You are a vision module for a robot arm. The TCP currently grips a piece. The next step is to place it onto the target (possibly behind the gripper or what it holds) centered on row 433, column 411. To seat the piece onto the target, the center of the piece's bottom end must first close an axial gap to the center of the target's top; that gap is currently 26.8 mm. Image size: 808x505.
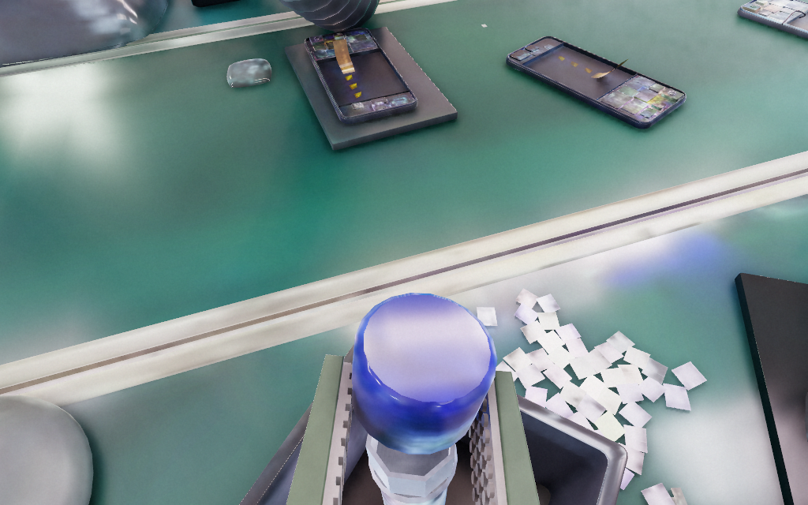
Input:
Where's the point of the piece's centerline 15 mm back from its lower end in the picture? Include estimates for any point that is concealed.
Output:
[423, 359]

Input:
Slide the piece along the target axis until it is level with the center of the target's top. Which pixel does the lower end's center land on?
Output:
[415, 427]

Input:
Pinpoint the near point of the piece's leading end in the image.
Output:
[417, 455]

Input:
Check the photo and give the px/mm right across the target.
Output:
3.2

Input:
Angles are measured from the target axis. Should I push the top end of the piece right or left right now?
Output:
Left

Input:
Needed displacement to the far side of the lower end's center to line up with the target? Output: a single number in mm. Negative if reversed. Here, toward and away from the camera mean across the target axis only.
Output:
-2

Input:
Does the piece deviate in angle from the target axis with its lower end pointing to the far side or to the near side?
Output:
near side

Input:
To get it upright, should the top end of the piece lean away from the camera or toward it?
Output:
toward

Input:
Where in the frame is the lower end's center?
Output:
[414, 390]

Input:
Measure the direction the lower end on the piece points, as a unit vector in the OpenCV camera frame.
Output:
[-0.13, 0.71, 0.69]
